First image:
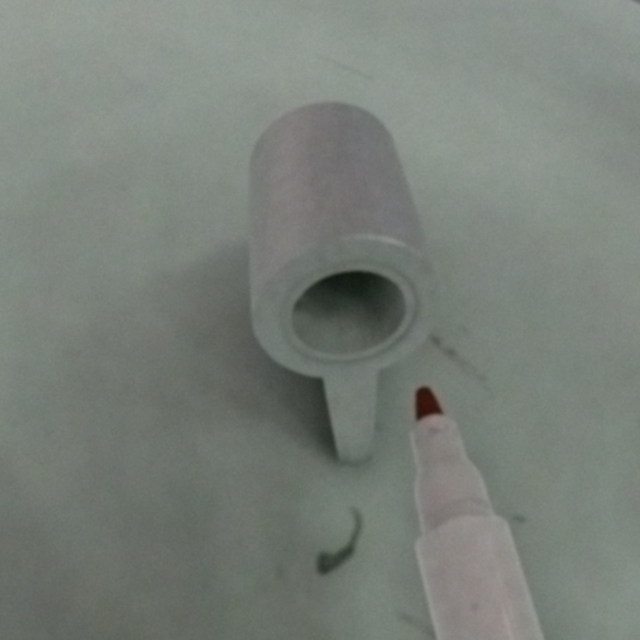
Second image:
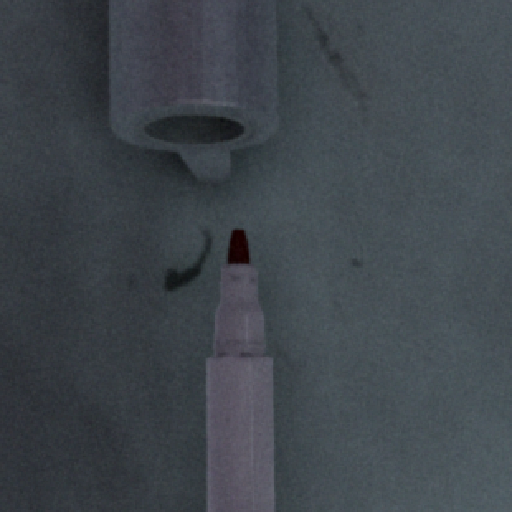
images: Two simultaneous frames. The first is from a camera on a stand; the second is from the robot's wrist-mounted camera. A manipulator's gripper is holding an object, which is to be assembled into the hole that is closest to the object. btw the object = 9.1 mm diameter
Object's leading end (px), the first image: (422, 389)
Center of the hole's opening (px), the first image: (349, 314)
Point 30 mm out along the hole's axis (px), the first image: (393, 526)
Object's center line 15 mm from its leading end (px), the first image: (454, 508)
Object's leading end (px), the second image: (238, 229)
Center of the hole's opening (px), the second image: (195, 130)
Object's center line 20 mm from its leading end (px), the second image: (239, 370)
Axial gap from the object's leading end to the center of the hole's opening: 15.1 mm
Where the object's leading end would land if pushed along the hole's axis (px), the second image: (236, 124)
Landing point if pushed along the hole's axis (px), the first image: (398, 297)

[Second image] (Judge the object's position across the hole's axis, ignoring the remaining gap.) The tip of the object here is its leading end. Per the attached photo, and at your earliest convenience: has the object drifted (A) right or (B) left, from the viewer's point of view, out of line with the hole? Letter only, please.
A

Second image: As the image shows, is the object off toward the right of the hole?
Yes

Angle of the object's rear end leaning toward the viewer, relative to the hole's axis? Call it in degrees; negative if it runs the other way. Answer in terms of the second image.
0

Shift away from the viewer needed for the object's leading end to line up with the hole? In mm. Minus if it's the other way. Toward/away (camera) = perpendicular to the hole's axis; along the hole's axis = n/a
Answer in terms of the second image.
2.5

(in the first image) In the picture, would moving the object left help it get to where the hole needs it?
Yes

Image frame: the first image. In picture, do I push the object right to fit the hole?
No
